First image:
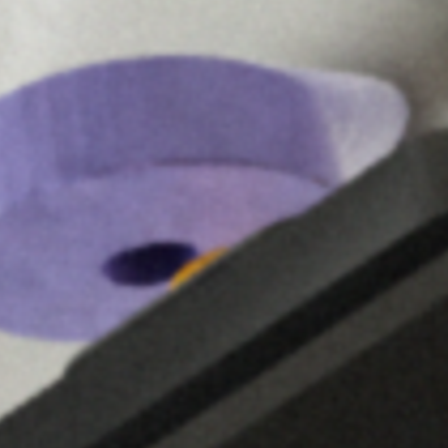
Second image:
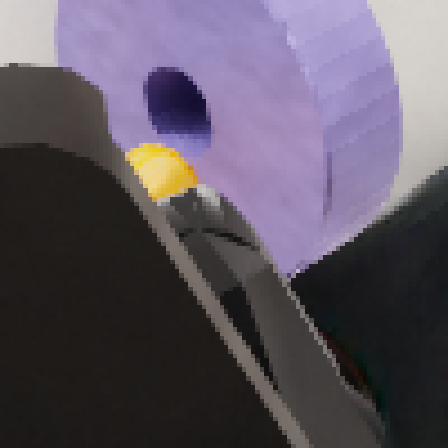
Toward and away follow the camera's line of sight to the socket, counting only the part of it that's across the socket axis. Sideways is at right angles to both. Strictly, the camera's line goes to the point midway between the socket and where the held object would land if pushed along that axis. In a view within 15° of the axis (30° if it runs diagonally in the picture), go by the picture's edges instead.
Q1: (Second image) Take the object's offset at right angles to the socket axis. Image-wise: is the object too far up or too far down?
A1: Too far down
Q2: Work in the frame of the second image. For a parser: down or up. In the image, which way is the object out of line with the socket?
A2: down
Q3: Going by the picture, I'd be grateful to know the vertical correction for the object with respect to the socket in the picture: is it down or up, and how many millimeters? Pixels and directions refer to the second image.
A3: Up, 7.5 mm
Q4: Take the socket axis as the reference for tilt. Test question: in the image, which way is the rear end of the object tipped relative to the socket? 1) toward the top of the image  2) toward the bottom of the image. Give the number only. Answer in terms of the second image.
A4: 2
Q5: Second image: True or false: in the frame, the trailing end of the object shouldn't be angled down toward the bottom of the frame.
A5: True
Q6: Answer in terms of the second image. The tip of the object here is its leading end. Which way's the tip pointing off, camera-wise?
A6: Toward the camera.
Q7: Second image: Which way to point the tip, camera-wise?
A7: Away from the camera.
